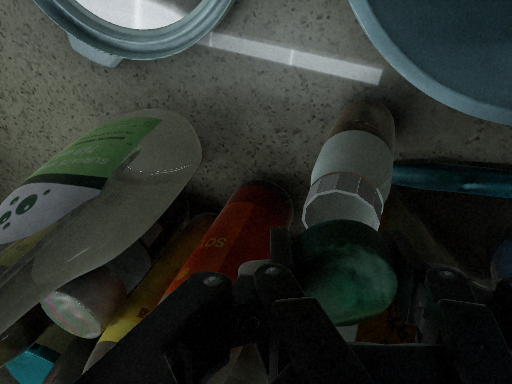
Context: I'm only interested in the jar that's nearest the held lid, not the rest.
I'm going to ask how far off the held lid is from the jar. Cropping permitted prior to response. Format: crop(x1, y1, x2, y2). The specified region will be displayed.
crop(270, 170, 440, 340)
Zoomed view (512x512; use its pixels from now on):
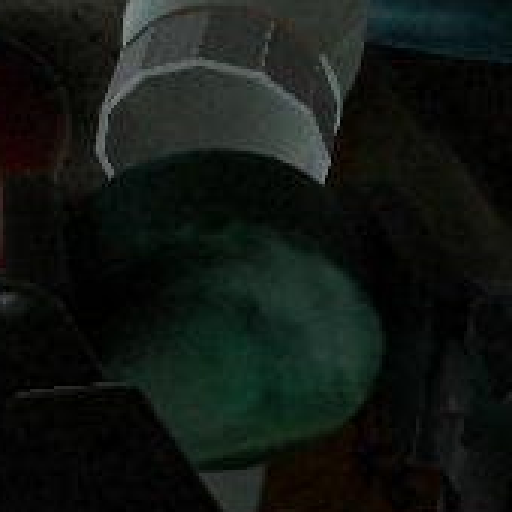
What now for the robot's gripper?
Tilt the held lid's rear end 17° to the left and 6° further from the camera, pivoting on its leading end. Shift the held lid 3 mm to the left and 3 mm further from the camera. Then push it straight on.
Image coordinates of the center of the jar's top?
(208, 155)
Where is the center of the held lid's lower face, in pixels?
(199, 271)
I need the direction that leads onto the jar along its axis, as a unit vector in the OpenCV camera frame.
[0.32, -0.56, 0.76]
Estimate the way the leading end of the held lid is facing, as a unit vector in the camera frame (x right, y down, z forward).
[0.02, -0.52, 0.85]
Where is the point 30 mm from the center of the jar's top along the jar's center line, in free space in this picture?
(174, 291)
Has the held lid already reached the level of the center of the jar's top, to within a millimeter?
No
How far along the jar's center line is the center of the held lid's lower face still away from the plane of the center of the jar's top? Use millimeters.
28 mm
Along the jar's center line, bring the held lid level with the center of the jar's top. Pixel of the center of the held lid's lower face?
(229, 146)
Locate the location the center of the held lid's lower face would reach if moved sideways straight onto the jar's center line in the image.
(177, 279)
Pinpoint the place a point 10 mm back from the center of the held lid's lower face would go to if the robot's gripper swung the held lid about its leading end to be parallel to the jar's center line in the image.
(187, 324)
